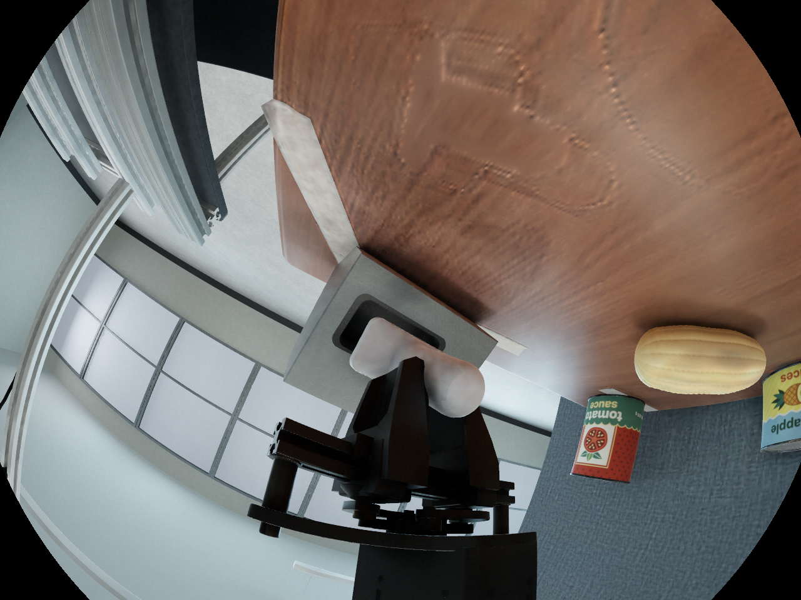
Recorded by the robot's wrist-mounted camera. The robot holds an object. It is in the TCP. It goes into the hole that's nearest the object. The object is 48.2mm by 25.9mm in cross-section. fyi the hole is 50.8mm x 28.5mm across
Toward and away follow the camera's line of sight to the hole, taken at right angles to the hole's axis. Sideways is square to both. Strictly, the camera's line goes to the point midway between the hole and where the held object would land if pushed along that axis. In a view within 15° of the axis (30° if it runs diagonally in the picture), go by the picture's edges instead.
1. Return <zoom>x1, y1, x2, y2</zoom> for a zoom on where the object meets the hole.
<zoom>320, 260, 560, 500</zoom>
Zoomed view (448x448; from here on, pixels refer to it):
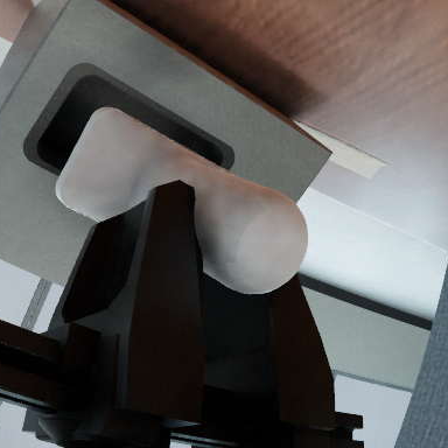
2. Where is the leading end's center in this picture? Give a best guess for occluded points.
[153, 189]
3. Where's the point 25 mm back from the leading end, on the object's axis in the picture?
[200, 213]
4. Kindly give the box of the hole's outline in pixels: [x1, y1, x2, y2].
[30, 67, 229, 227]
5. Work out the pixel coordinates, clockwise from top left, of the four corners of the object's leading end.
[98, 99], [244, 181], [201, 265], [47, 195]
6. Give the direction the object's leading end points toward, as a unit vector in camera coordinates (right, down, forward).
[-0.40, -0.03, 0.92]
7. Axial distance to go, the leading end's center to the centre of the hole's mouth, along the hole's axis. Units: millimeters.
19.1 mm
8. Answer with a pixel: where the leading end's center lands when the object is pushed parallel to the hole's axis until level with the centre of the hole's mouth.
[138, 158]
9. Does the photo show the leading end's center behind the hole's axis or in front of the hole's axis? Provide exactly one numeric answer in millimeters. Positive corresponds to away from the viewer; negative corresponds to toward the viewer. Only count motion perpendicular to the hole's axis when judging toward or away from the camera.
1.8
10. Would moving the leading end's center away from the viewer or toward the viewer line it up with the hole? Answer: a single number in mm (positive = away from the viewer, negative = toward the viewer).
-1.8
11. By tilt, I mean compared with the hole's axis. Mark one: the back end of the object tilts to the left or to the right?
right
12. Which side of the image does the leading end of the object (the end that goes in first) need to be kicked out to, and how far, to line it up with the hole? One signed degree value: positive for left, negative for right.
-15°
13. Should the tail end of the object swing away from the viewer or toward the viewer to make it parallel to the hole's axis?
Away
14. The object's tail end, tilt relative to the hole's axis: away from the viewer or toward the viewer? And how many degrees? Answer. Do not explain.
8° toward
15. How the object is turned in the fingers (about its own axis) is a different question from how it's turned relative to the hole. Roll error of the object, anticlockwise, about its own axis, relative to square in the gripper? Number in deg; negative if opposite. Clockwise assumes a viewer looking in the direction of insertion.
0
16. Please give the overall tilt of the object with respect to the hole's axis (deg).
17
